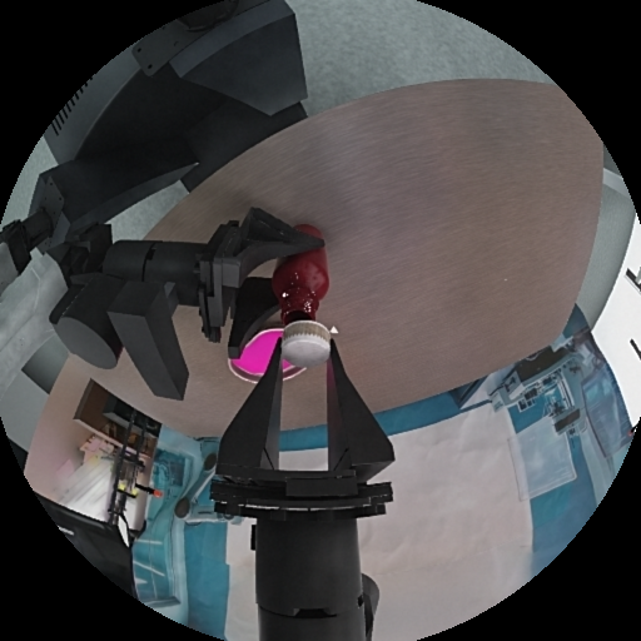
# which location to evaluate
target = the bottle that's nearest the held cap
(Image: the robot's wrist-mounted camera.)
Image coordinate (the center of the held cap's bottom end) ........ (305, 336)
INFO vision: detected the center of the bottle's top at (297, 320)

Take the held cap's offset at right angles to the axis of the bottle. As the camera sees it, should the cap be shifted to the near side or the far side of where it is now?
the far side
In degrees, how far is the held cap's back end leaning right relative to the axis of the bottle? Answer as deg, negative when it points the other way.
-1
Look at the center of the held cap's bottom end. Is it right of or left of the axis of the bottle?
Right
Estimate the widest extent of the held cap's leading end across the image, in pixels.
48
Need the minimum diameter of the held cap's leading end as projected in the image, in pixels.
30
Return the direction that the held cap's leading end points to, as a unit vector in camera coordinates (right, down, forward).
[-0.01, -0.74, 0.68]
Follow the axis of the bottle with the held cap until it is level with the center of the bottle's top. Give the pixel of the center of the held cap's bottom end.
(306, 306)
